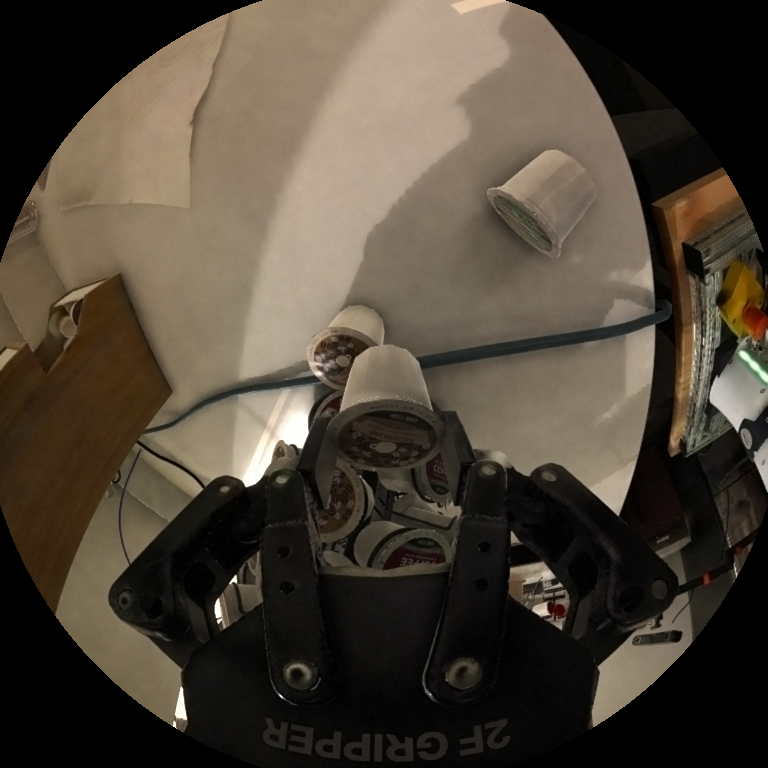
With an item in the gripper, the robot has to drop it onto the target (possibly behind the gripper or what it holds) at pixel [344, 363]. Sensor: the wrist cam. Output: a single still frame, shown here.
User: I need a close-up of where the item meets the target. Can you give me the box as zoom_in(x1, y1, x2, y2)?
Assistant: zoom_in(270, 250, 550, 530)
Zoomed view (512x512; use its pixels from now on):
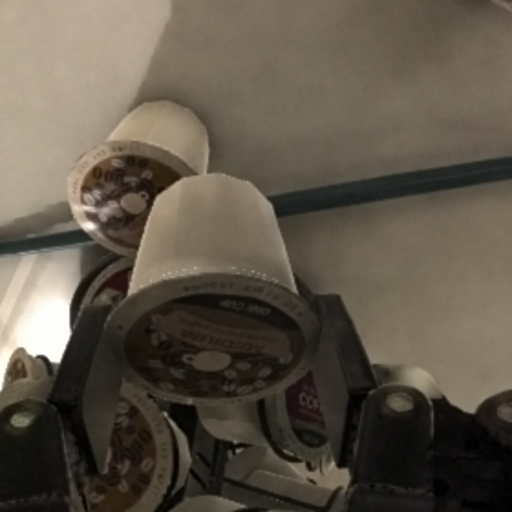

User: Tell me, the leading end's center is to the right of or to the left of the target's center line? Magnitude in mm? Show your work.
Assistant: Leading end at (211, 224), target at (136, 207)
Gap along the axis ≈ 17.4 mm
Pushed straight on, it lands at (218, 190)
Its miss has a component of 73.3 px right
Scale that way ≈ 3.07 px/mm
Offset = 73.3 / 3.07 = 23.9 mm
=> 23.9 mm right

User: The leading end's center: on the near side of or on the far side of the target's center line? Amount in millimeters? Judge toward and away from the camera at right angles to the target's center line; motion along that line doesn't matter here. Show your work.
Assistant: Leading end at (211, 224), target at (136, 207)
Gap along the axis ≈ 17.4 mm
Pushed straight on, it lands at (218, 190)
Its miss has a component of 42.2 px to the near side
Scale that way ≈ 2.42 px/mm
Offset = 42.2 / 2.42 = 17.4 mm
=> 17.4 mm to the near side

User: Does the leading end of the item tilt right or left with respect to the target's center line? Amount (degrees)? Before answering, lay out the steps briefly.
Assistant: Leading end at (211, 224)
30 mm back along its center line: (212, 302)
If it were straight, that would be at (194, 300)
The difference has a component of 17.8 px right
At about 4.03 px/mm, that's 17.8 / 4.03 = 4.4 mm
Its back end leans asin(4.4 / 30) = 8° that way, so its leading end points left
=> 8 degrees left
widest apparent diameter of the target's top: 148 px
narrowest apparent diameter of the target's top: 114 px
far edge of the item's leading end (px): (194, 267)
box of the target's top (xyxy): [67, 142, 210, 262]
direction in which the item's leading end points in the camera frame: [-0.01, -0.67, 0.74]
